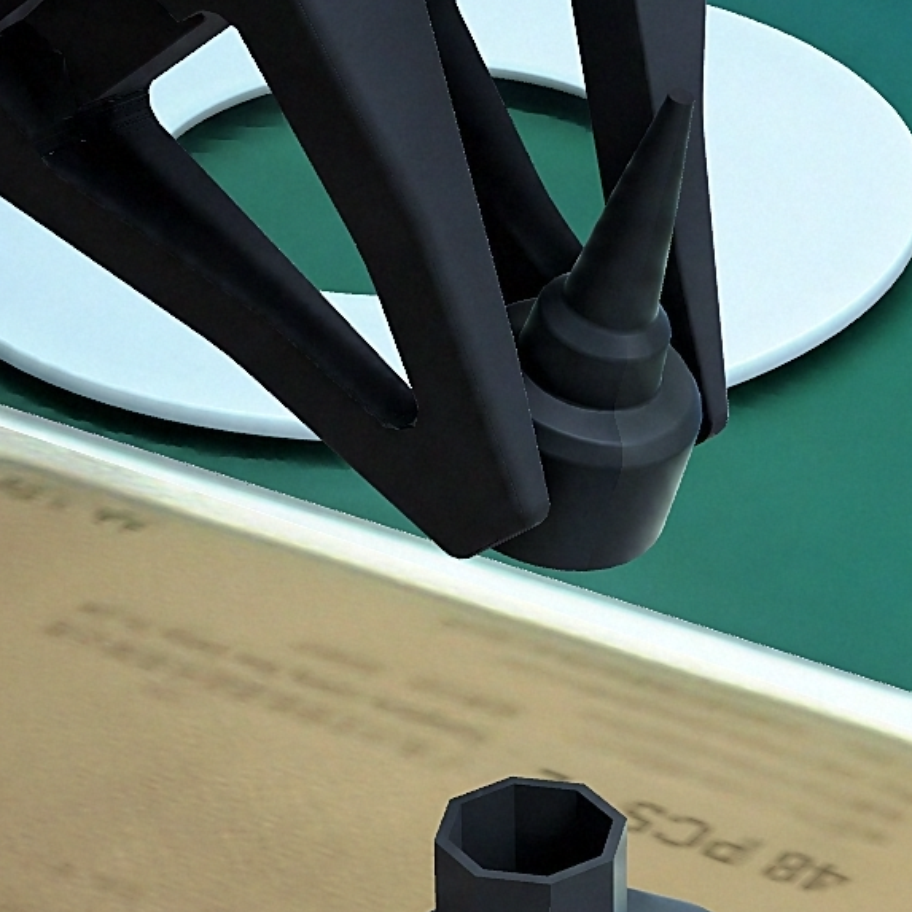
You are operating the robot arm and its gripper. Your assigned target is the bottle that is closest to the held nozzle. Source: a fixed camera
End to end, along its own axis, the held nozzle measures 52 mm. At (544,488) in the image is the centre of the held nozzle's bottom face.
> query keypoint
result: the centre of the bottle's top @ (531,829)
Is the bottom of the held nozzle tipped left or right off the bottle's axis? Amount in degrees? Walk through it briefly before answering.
Bottom at (544,488)
50 mm back along its center line: (675,112)
If it were straight, that would be at (542,51)
The difference has a component of 131.8 px right
At about 10.16 px/mm, that's 131.8 / 10.16 = 13.0 mm
Its rear end leans asin(13.0 / 50) = 15° that way, so its bottom points left
=> 15° left
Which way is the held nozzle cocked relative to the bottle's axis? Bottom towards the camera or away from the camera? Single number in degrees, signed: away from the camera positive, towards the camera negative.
+11
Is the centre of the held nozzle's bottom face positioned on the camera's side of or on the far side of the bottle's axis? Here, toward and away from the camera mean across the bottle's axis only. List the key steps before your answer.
Bottom at (544,488), bottle at (531,829)
Gap along the axis ≈ 37.5 mm
Pushed straight on, it lands at (546,787)
Its miss has a component of 42.1 px away from the camera
Scale that way ≈ 5.14 px/mm
Offset = 42.1 / 5.14 = 8.2 mm
=> far side
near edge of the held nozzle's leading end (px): (539,569)
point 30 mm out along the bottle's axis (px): (529,590)
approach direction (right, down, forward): [0.03, 0.86, 0.51]
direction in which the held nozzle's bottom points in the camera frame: [-0.23, 0.73, 0.65]
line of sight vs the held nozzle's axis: 51°
